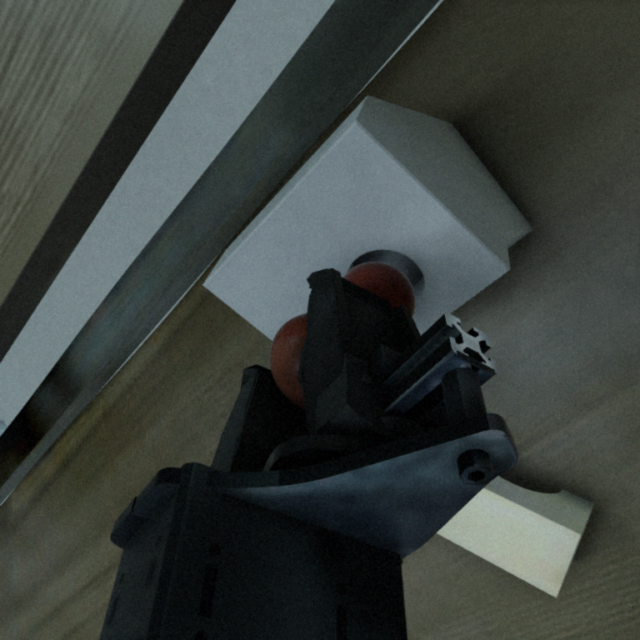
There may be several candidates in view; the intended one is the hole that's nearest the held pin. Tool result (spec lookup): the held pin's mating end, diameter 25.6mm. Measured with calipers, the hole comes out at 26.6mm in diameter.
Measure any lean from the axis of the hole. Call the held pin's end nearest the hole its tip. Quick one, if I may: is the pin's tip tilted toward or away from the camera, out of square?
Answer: Away
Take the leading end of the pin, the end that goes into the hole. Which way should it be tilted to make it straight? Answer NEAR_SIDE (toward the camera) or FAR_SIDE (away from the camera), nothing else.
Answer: NEAR_SIDE
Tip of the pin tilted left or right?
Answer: Right
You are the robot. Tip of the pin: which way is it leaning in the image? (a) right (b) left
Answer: a
